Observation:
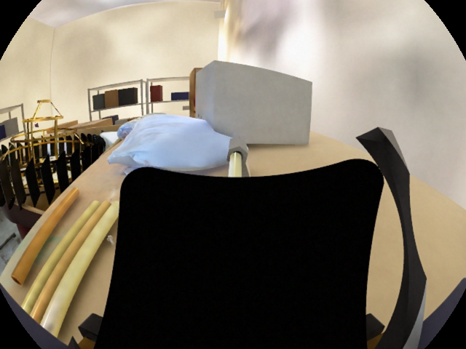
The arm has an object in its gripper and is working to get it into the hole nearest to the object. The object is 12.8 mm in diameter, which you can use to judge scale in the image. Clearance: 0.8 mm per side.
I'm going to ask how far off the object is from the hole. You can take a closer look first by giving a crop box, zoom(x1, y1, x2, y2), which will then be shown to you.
zoom(180, 110, 280, 210)
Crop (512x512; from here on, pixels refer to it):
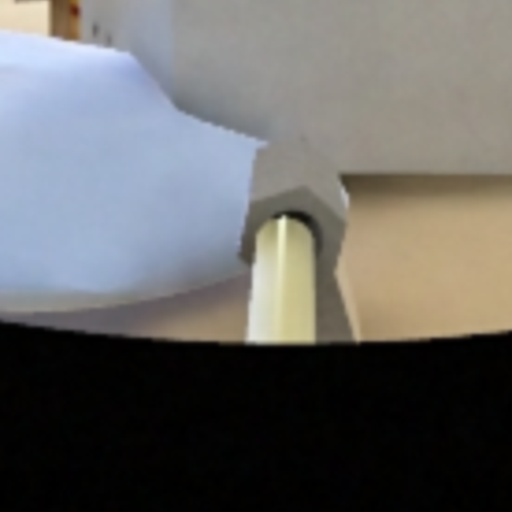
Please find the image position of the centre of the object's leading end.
(284, 243)
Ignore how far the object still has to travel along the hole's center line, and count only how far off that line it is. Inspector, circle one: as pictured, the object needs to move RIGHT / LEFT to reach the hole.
Right
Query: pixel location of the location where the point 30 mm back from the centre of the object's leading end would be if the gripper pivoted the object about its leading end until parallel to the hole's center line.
(284, 293)
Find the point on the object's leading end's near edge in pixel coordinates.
(284, 218)
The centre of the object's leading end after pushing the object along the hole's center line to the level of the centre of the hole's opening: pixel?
(284, 240)
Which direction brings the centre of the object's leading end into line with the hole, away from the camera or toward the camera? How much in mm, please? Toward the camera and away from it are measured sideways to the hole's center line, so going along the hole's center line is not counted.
Toward, 0.1 mm
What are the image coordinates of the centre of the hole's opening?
(292, 240)
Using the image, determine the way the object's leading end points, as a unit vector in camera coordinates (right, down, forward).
[0.03, -0.55, 0.83]
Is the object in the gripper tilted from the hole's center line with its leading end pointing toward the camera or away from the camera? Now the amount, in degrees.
Toward, 9 degrees
